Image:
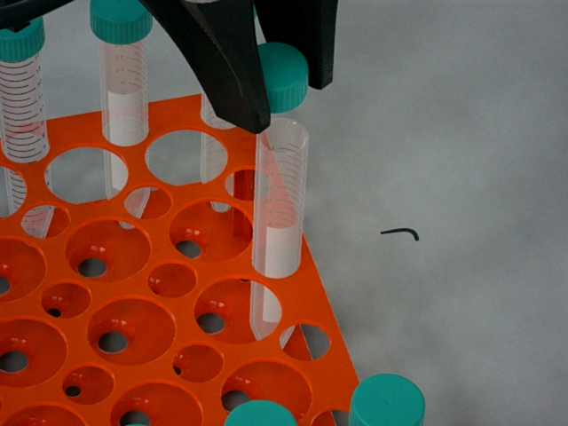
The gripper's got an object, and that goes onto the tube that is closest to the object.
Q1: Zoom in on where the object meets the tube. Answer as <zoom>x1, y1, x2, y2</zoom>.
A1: <zoom>170, 10, 330, 170</zoom>
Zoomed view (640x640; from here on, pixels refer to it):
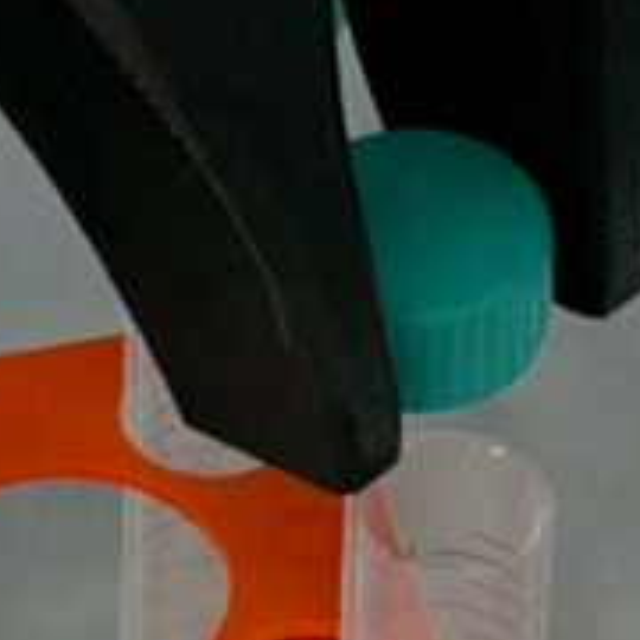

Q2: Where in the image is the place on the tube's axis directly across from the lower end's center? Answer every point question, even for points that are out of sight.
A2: (459, 316)

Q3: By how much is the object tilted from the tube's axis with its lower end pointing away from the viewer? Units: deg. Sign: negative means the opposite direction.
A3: 1

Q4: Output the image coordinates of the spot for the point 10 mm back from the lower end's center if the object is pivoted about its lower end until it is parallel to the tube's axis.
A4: (415, 223)

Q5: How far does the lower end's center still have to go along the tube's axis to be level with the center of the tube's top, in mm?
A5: 21.0 mm

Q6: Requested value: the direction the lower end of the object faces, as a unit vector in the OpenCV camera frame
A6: [-0.03, 0.66, 0.76]

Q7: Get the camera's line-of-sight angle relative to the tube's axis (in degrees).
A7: 44

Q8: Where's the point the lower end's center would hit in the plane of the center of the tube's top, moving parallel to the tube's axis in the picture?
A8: (404, 504)

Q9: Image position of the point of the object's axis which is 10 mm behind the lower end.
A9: (415, 224)

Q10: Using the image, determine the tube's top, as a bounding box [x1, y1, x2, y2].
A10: [345, 431, 554, 580]

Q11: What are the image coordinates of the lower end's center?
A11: (411, 316)

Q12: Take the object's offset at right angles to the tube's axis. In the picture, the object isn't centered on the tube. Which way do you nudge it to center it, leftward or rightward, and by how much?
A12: Rightward, 3.7 mm

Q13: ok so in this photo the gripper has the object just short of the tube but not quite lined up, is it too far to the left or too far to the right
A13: too far to the left

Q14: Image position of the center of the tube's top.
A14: (450, 505)

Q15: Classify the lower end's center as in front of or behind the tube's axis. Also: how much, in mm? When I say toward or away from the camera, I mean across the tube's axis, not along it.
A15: 0.2 mm in front
